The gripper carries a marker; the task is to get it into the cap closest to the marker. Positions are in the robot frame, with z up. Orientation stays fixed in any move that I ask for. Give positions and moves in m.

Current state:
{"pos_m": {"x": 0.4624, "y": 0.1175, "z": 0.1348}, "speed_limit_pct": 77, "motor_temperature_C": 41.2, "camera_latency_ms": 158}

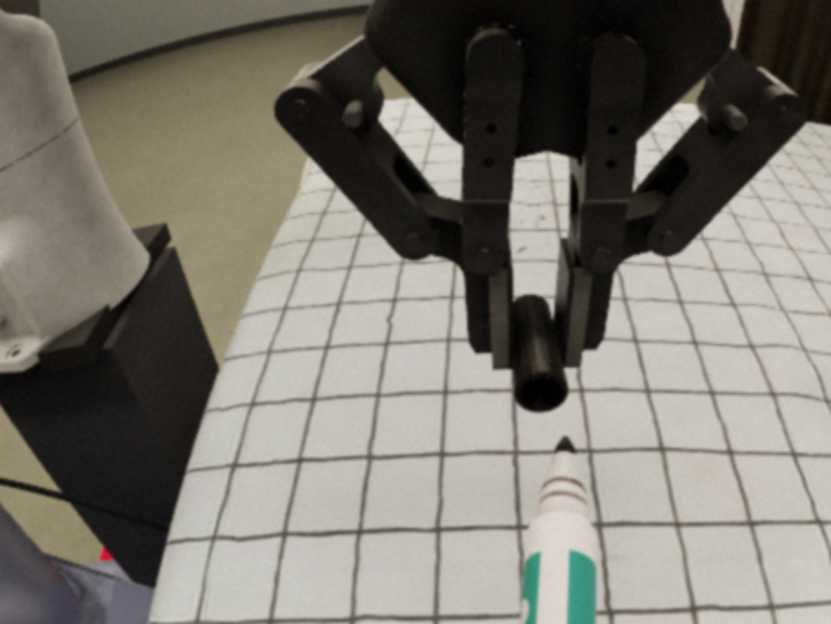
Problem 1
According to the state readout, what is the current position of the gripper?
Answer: {"x": 0.4624, "y": 0.1175, "z": 0.1348}
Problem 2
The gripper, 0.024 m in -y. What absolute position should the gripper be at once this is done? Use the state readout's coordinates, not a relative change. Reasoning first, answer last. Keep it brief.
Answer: Now at {"x": 0.4624, "y": 0.1175, "z": 0.1348}
Move by {"x": 0.0000, "y": -0.0240, "z": 0.0000}
x: 0.4624 + 0.0000 = 0.4624
y: 0.1175 - 0.0240 = 0.0935
z: 0.1348 + 0.0000 = 0.1348
=> {"x": 0.4624, "y": 0.0935, "z": 0.1348}
